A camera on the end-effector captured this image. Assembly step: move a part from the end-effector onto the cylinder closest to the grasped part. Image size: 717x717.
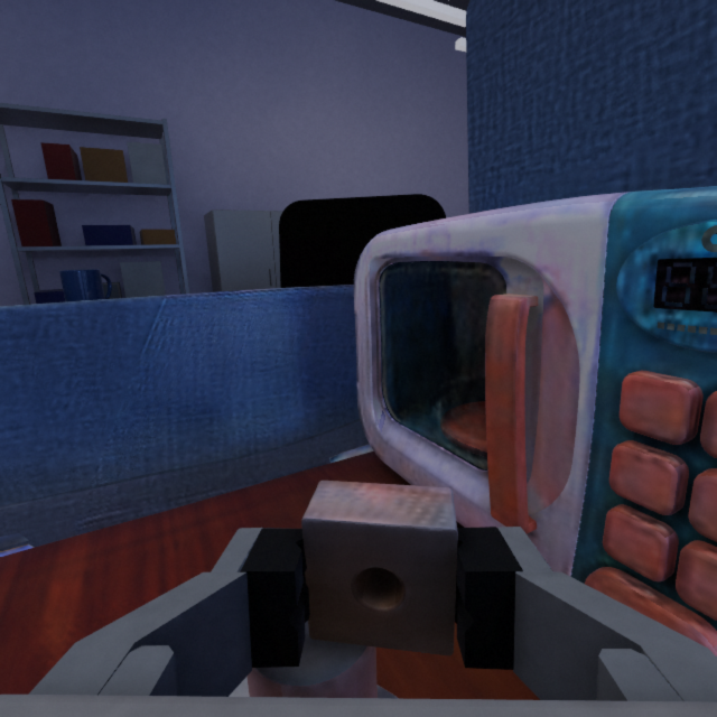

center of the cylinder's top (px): (309, 619)
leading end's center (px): (382, 618)
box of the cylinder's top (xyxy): [242, 571, 375, 687]
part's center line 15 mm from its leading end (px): (381, 560)
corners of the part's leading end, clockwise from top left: (324, 586), (449, 599), (453, 658), (308, 640)
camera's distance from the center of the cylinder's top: 10.8 cm
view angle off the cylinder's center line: 43.7 degrees
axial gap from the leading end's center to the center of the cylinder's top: 0.7 mm
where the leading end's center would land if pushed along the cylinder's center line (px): (382, 621)

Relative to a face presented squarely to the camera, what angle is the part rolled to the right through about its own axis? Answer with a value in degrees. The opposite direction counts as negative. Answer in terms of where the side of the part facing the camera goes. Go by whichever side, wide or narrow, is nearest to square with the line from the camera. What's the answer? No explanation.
-6.3

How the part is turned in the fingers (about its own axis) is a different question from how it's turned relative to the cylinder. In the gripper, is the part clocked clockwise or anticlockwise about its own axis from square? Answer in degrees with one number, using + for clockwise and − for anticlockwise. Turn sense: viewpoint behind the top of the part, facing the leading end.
7.1

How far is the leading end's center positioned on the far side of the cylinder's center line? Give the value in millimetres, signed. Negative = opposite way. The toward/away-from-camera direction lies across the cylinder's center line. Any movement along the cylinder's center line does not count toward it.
-2.0
